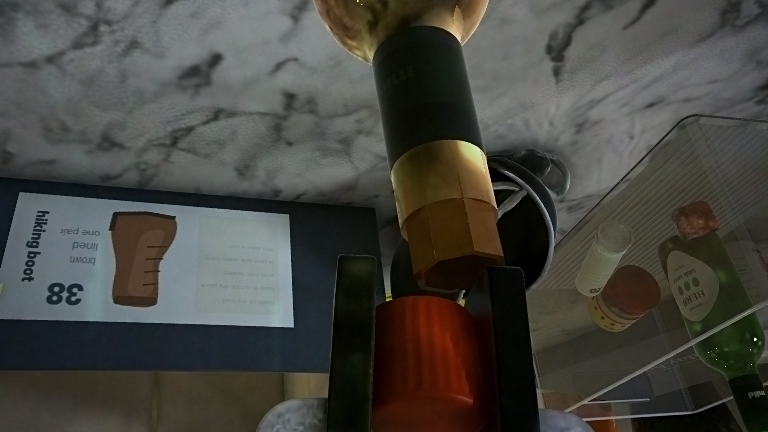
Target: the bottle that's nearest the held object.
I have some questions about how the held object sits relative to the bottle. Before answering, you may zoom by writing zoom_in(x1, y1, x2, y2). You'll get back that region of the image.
zoom_in(280, 122, 590, 432)
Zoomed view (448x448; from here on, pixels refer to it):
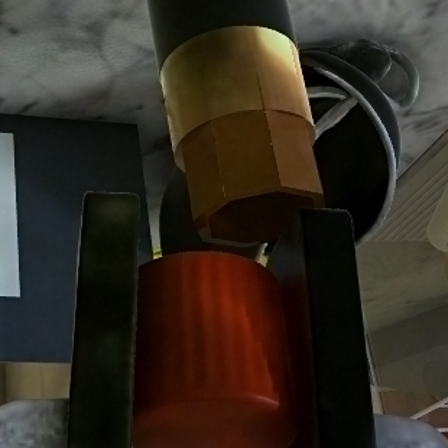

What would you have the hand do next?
Swing the held object's back end 4° to the right and 11° further from the camera, pivoting on its leading end. Move the held object 10 mm to the right and 8 mm nearer to the camera. Then push it straight on.

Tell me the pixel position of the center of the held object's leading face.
(199, 294)

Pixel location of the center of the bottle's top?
(260, 218)

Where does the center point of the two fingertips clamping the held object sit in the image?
(205, 228)

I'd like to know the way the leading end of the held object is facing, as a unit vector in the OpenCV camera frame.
[-0.03, -0.76, 0.65]

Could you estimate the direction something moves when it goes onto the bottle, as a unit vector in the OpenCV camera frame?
[-0.12, -0.86, 0.50]

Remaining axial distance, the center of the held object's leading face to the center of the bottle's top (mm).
6 mm

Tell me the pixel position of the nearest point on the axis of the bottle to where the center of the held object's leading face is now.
(268, 262)

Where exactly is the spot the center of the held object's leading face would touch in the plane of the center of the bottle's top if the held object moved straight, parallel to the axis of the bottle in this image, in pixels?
(192, 252)

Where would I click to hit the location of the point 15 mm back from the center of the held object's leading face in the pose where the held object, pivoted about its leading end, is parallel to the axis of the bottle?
(215, 401)

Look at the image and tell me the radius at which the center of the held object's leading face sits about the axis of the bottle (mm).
13 mm
